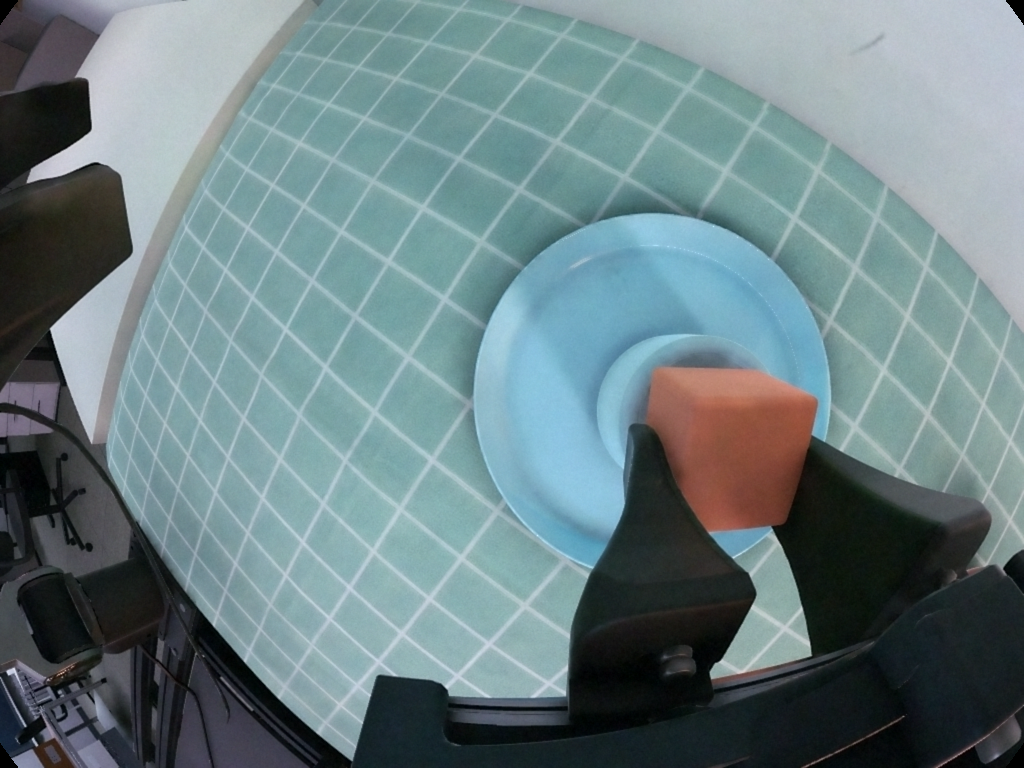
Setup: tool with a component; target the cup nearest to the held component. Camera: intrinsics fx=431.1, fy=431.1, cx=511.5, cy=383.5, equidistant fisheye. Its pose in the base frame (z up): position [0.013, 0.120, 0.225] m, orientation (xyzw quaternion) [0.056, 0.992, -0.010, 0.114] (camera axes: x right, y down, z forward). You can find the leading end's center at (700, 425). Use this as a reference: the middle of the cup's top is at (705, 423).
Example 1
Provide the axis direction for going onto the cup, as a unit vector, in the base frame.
[0.00, 0.00, -1.00]

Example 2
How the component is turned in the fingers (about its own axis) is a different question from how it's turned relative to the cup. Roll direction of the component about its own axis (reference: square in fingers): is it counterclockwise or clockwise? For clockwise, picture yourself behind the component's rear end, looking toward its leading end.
clockwise

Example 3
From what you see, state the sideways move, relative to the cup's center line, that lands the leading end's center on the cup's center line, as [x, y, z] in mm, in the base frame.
[-3.6, 0.7, 0.0]

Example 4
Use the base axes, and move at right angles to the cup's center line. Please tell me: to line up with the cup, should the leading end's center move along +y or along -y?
+y

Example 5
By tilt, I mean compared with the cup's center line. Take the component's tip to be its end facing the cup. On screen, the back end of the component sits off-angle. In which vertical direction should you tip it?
Up

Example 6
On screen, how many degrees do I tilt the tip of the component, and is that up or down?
14°, down

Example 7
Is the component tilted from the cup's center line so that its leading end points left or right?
left

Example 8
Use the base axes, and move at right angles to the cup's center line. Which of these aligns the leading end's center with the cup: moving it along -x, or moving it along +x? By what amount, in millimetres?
3.6 mm -x
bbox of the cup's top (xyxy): [620, 336, 783, 507]
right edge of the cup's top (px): (784, 422)
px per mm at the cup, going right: 3.0
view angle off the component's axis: 29 deg
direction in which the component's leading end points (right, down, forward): [0.06, -0.24, 0.97]

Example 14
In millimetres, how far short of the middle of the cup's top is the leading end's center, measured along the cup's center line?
Hard to tell when looking along the axis: about 0 to 15 mm. A side view would settle it.
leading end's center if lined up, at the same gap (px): (712, 426)
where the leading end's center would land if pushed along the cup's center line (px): (694, 422)
